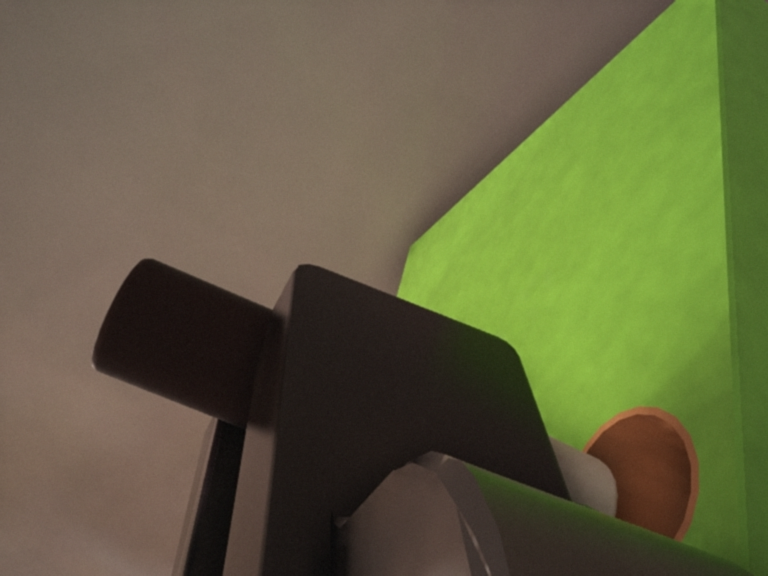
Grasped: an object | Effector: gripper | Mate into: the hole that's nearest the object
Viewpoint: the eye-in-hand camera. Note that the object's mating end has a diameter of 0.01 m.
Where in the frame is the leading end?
(584, 513)

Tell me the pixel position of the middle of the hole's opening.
(624, 491)

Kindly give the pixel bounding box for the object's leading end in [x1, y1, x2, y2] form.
[551, 461, 621, 568]

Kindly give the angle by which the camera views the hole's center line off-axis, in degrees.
50

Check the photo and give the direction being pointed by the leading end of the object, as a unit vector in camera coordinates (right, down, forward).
[0.88, 0.44, 0.20]

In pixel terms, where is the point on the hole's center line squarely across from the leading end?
(600, 481)

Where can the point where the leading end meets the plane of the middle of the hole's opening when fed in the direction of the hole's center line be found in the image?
(608, 523)

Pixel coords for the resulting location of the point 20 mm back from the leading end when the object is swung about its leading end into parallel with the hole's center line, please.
(397, 433)

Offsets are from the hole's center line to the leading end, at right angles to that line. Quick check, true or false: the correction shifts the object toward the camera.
True

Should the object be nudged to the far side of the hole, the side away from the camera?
No

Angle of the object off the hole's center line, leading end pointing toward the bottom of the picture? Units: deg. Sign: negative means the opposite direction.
1

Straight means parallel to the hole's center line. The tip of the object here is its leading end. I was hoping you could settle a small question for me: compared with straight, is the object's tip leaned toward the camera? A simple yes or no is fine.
Yes

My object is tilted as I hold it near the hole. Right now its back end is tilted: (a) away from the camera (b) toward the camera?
a

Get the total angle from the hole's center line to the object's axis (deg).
5
